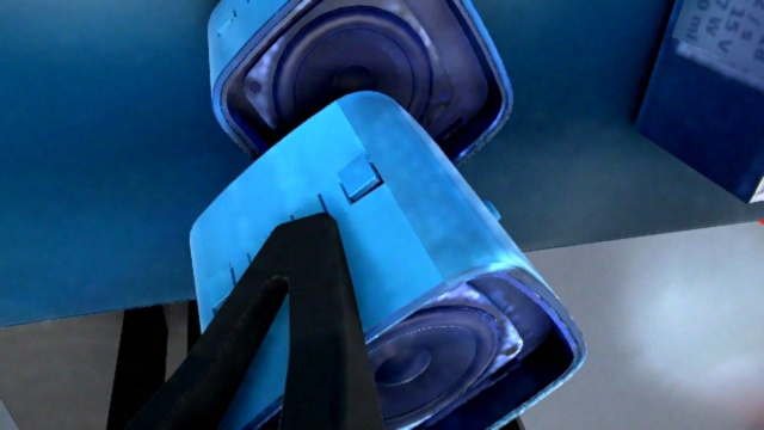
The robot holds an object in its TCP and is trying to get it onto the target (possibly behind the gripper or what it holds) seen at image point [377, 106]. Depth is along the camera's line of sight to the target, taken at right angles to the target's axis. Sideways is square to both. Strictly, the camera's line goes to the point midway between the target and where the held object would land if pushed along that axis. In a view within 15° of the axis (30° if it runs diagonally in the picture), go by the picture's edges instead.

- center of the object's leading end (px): (342, 221)
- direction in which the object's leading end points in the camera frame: [-0.35, -0.63, 0.69]
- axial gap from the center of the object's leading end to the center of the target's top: 6.5 mm
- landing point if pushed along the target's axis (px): (338, 209)
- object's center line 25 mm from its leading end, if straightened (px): (363, 274)

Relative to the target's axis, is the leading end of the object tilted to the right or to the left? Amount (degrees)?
2° left

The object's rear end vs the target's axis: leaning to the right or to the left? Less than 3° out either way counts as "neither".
neither

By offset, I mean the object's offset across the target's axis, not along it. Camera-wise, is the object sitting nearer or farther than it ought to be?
farther

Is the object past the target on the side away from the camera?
Yes

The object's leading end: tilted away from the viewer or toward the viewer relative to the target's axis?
toward
